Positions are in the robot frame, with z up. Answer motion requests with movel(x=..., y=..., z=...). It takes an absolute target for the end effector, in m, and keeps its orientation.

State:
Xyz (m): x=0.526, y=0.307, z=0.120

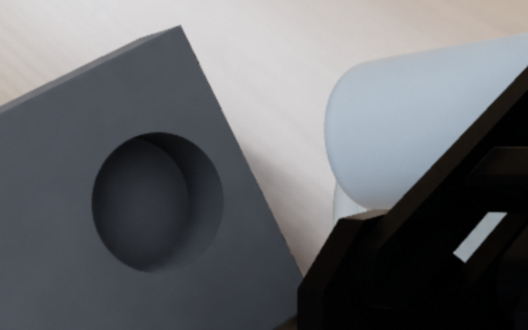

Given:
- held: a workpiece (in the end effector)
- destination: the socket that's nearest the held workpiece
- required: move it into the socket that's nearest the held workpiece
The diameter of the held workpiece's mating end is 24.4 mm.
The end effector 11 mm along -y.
movel(x=0.526, y=0.296, z=0.120)
